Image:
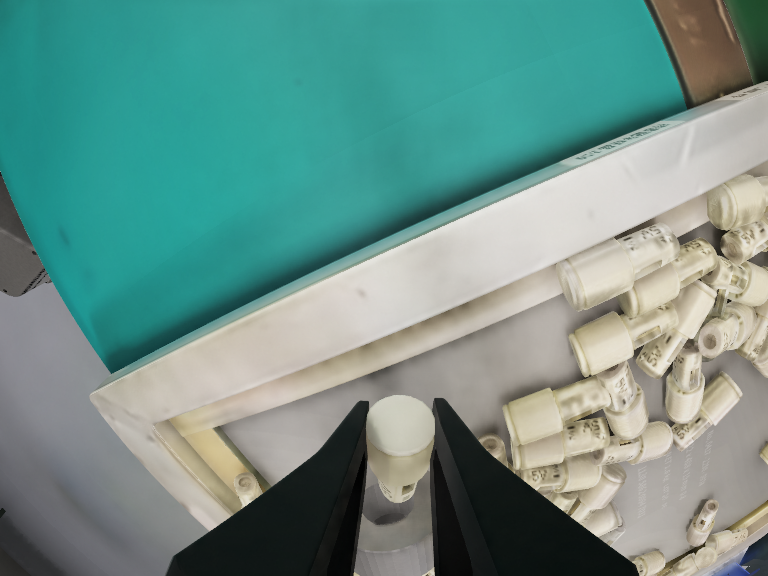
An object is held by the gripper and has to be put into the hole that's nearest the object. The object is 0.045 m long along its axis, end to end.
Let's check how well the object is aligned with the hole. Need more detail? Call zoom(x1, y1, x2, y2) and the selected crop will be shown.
zoom(250, 280, 520, 550)
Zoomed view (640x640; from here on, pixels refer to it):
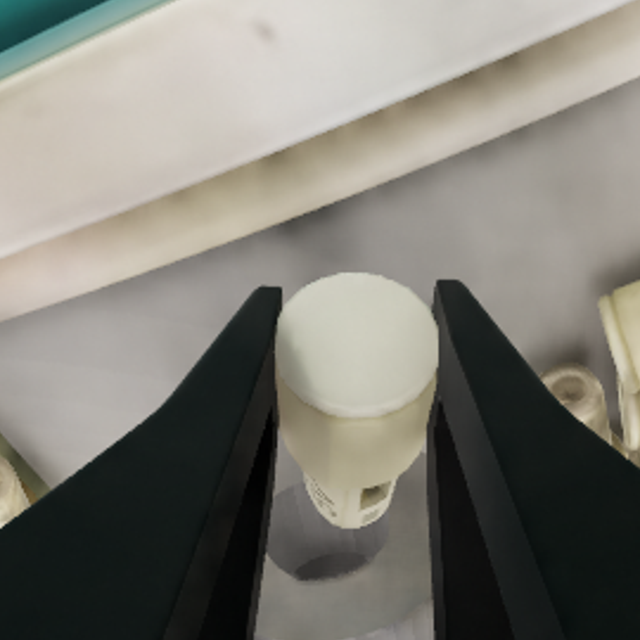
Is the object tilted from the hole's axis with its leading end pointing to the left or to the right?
left
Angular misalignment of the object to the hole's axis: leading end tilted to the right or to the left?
left
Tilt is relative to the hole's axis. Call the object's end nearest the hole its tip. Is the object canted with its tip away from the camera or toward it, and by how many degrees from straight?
Tip away from the camera, 19°
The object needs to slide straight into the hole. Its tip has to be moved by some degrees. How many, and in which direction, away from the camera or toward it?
19 degrees, toward the camera.
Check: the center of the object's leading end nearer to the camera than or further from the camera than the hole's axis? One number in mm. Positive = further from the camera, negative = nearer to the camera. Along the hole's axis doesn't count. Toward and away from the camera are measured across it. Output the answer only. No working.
-5
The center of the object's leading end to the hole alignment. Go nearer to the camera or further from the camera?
further
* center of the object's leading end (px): x=346, y=486
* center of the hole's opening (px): x=320, y=527
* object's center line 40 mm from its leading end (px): x=355, y=357
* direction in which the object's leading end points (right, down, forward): [0.00, 0.77, 0.63]
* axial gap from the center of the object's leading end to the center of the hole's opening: 15 mm
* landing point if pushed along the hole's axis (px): x=357, y=542
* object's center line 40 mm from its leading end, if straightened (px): x=308, y=281
